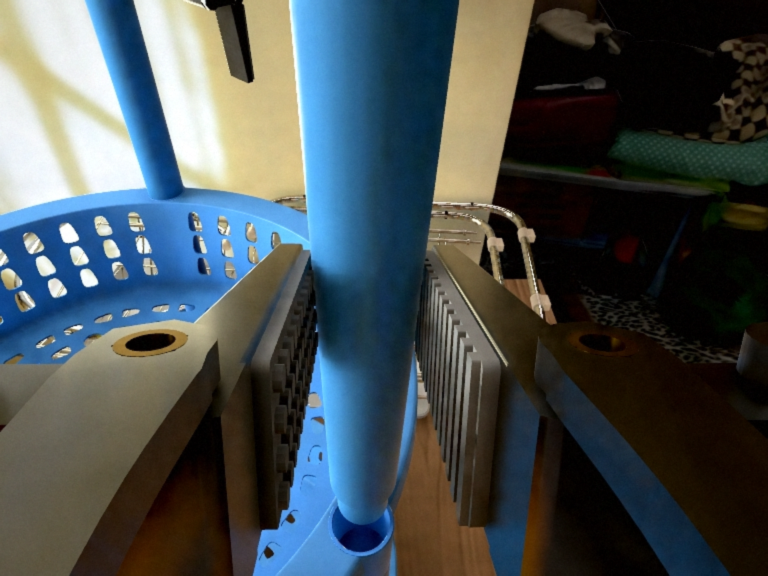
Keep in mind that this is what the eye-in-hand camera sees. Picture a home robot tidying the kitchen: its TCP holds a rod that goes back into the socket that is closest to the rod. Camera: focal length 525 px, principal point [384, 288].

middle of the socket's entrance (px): [361, 522]
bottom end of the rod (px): [362, 499]
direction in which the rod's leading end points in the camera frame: [-0.04, 0.70, 0.72]
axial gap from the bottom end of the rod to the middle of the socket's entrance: 4 mm
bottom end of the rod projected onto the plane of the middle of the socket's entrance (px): [362, 505]
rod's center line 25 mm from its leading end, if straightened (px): [362, 462]
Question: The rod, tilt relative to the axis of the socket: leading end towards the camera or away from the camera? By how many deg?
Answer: 3.3 degrees away
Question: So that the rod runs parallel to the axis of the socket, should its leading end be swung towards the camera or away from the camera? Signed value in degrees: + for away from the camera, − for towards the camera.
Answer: -3.3
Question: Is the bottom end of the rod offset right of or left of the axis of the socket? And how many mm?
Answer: 1 mm right
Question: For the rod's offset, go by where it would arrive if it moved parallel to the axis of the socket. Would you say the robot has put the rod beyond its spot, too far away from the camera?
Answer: Yes
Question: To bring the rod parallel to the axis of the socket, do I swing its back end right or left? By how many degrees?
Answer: 0.8 degrees left
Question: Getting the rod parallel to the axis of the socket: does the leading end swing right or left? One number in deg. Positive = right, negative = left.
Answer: +0.8
